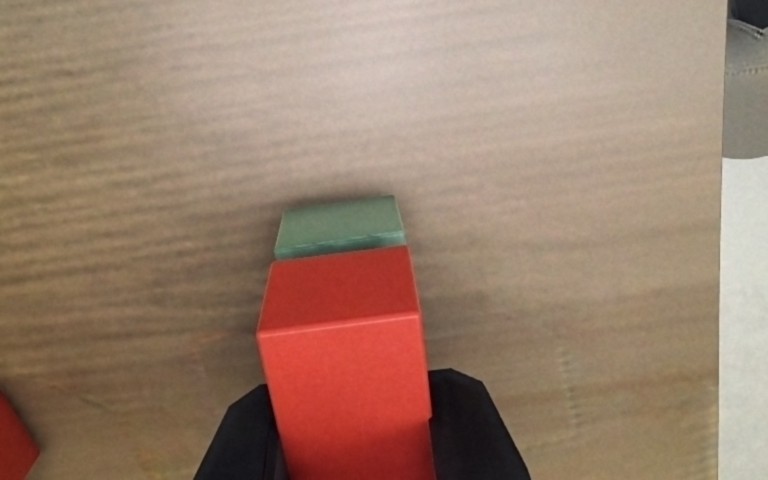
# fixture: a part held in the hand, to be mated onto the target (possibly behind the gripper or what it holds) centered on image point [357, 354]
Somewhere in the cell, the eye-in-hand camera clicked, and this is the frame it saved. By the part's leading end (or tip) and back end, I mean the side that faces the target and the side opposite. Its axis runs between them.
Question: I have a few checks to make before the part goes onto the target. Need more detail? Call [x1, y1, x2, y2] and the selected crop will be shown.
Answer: [120, 20, 580, 480]
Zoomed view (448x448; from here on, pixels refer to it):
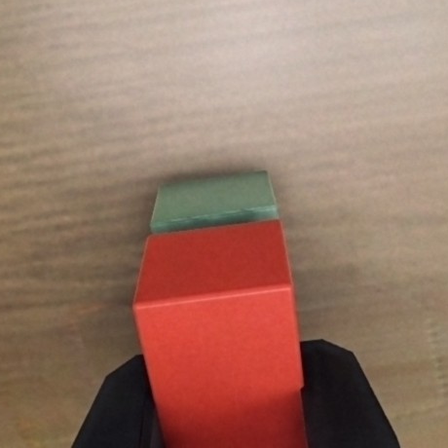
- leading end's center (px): [231, 337]
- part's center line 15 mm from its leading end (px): [232, 376]
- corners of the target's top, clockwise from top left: [147, 222], [278, 203], [305, 417], [189, 434]
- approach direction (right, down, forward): [-0.06, -0.34, 0.94]
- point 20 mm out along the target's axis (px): [233, 370]
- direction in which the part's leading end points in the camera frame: [-0.05, -0.42, 0.91]
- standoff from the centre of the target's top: 5.7 mm
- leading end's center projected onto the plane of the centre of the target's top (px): [231, 325]
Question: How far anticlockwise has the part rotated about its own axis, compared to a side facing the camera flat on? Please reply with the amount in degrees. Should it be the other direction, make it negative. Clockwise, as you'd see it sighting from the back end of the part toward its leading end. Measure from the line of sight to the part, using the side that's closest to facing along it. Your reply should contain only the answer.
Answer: 7
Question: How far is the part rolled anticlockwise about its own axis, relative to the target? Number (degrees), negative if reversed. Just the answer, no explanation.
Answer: 0
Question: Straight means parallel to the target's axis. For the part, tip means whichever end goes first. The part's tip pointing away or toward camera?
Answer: toward
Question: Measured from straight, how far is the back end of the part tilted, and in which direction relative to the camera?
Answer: 5°, away from the camera
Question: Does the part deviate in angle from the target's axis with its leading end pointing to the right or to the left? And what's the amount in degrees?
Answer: 1° right
